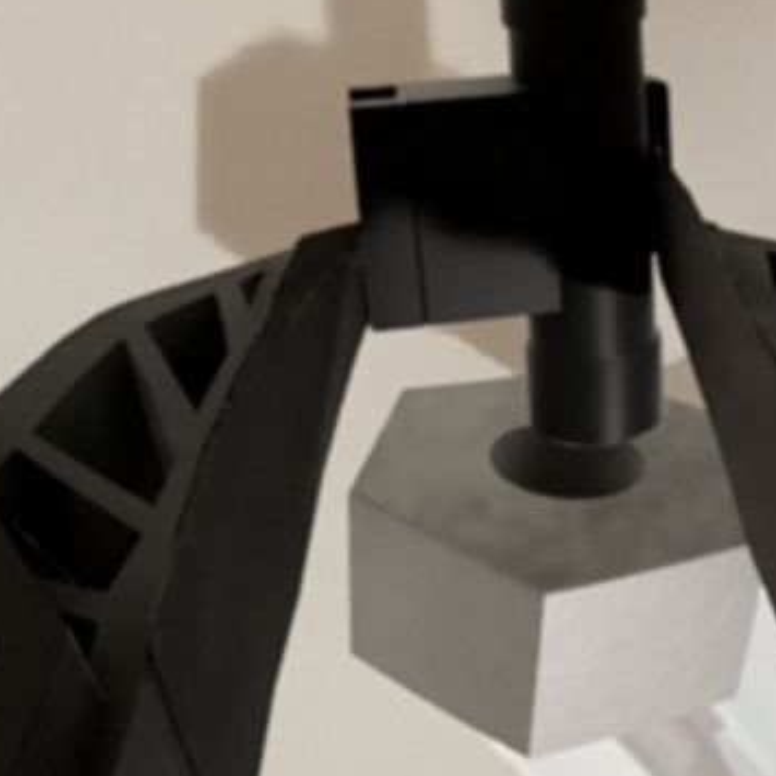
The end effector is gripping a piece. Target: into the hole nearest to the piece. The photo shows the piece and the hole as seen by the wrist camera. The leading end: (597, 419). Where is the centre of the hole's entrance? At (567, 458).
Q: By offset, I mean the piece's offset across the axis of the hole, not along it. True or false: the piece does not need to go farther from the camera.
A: False
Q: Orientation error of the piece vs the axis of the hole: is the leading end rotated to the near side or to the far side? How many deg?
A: Near side, 1°
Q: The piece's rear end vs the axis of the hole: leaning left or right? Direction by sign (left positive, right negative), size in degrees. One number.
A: 8
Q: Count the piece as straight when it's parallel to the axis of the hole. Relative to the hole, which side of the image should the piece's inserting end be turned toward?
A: Left
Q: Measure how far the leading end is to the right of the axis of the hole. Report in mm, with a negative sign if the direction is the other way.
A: 3.4
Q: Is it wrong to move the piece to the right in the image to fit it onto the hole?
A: Yes
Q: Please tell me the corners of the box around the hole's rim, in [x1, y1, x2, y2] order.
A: [489, 422, 645, 500]
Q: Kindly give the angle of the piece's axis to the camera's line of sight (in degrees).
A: 62°
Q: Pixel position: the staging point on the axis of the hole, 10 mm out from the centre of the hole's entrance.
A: (573, 395)
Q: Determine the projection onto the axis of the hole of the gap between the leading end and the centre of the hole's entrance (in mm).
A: 9.2 mm
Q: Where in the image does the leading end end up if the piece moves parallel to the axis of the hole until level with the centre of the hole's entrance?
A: (591, 478)
